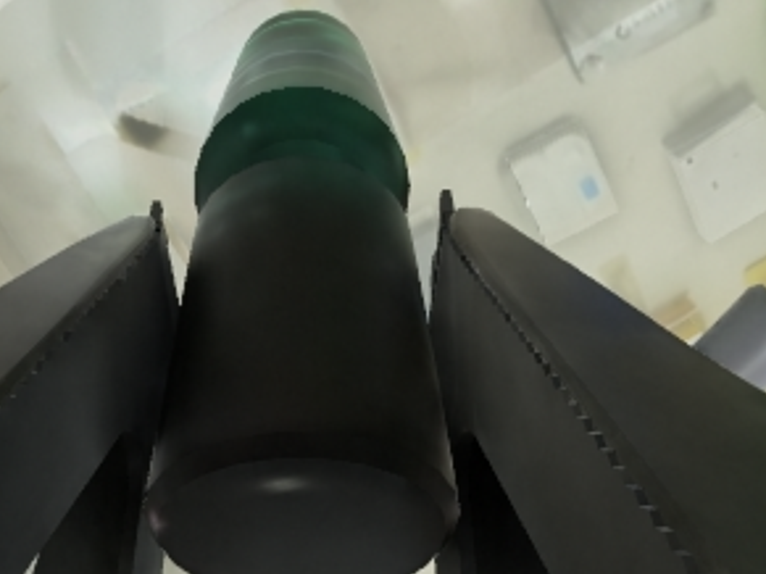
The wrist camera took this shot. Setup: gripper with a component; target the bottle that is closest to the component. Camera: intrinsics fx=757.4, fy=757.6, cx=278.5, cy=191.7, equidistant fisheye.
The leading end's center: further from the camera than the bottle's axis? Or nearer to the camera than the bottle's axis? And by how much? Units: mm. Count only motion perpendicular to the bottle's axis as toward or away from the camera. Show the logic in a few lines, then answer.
Leading end at (302,250), bottle at (301,213)
Gap along the axis ≈ 20.5 mm
Pushed straight on, it lands at (303,175)
Its miss has a component of 37.7 px nearer to the camera
Scale that way ≈ 7.64 px/mm
Offset = 37.7 / 7.64 = 4.9 mm
Final answer: 4.9 mm nearer

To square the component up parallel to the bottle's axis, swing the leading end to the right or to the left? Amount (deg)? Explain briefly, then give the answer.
Leading end at (302,250)
30 mm back along its center line: (301,524)
If it were straight, that would be at (300,466)
The difference has a component of 2.4 px to the right
At about 15.73 px/mm, that's 2.4 / 15.73 = 0.2 mm
Its rear end leans asin(0.2 / 30) = 0° that way
Final answer: 0 degrees

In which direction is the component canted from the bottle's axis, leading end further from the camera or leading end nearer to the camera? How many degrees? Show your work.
If it were straight, the component would be seen about 26° from end-on
It's seen about 38° from end-on
Its rear end leans 38 - 26 = 12° further from the camera, so its leading end points nearer to the camera
Final answer: 12 degrees nearer
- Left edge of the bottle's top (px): (218,212)
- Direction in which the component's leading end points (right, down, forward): [0.03, -0.55, 0.84]
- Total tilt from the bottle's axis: 11 degrees
